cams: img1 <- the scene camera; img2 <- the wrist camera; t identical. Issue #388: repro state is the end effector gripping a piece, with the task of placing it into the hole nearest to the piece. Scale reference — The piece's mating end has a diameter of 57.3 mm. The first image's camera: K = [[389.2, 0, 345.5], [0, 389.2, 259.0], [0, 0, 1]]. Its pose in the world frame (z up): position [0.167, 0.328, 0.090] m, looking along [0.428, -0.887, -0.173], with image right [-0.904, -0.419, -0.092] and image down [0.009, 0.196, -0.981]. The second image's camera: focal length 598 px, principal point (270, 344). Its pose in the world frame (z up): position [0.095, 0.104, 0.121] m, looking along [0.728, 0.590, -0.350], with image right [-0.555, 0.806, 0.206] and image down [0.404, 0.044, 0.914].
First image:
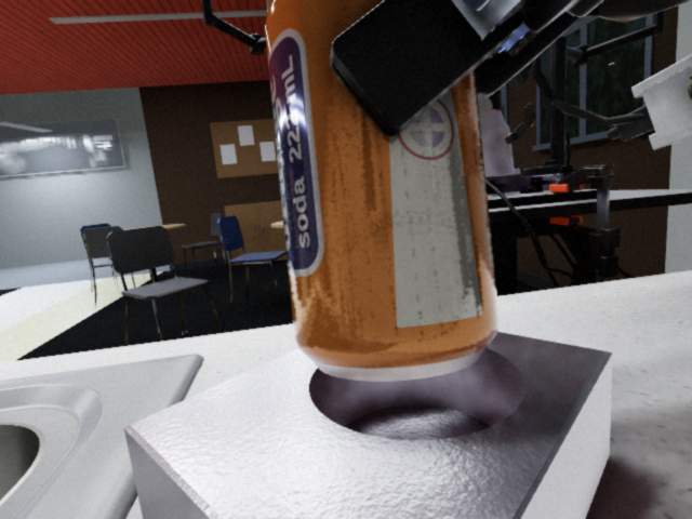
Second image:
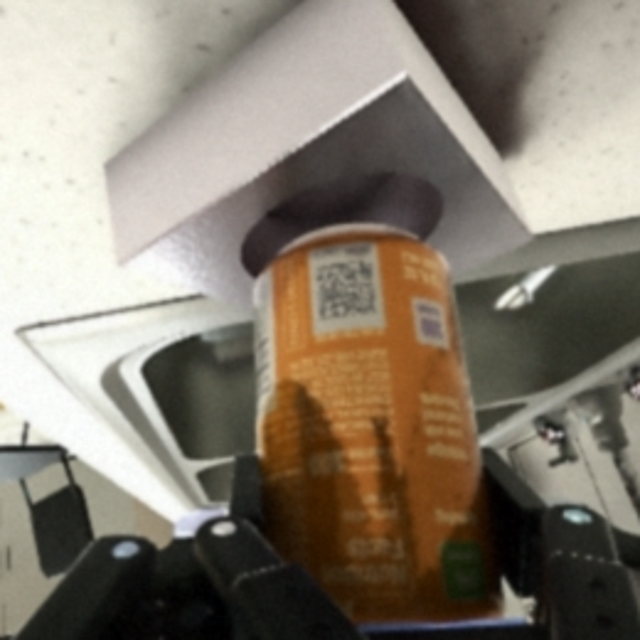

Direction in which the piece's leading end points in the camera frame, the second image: [-0.03, -0.93, 0.37]

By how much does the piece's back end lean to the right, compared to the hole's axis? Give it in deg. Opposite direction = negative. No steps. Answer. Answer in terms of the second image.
-9
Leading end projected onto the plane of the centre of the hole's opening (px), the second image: (343, 245)

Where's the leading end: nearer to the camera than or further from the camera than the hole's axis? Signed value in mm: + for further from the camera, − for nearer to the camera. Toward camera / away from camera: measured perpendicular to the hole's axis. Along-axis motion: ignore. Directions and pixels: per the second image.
+4
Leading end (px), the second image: (348, 265)
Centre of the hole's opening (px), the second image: (341, 239)
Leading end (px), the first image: (397, 357)
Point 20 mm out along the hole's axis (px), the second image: (358, 298)
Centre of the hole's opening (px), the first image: (411, 374)
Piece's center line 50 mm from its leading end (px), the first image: (379, 185)
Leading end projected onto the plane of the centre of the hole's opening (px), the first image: (398, 378)
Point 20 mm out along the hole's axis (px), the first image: (407, 310)
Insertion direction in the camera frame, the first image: [0.09, 0.98, 0.17]
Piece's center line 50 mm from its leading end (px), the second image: (363, 428)

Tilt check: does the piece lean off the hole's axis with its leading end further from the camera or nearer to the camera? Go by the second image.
Further

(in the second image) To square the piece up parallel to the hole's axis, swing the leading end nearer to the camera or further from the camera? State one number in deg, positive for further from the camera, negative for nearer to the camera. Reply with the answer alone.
-4
